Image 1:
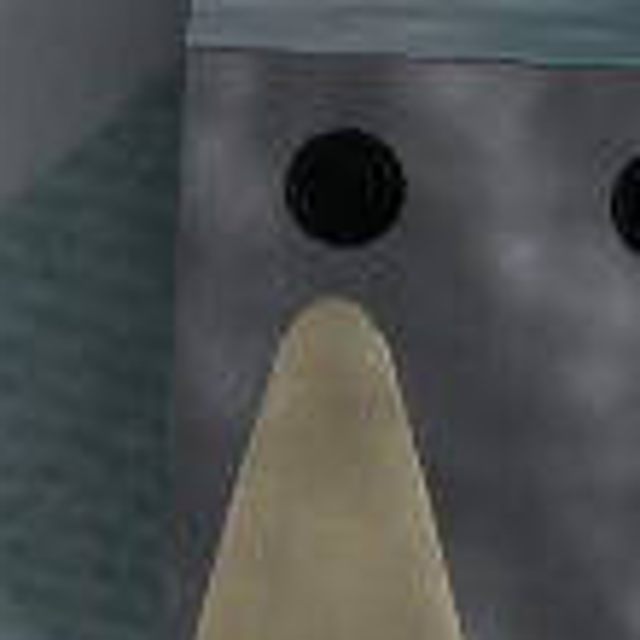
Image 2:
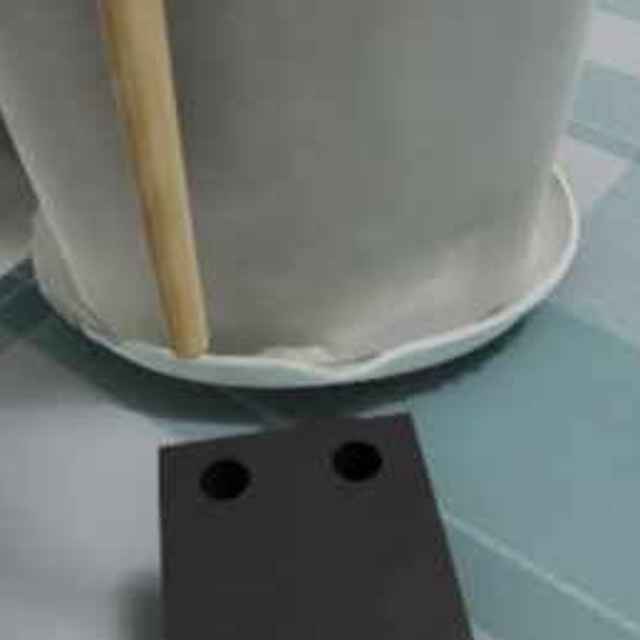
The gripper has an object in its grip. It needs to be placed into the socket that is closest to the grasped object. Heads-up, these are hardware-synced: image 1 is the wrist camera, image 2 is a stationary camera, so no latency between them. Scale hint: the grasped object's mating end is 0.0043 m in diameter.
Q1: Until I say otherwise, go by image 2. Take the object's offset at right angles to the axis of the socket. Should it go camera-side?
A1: No.

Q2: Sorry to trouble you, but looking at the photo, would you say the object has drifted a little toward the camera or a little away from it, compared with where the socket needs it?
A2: toward

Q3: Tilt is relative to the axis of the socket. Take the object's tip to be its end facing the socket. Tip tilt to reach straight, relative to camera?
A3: 12.4° away from the camera.
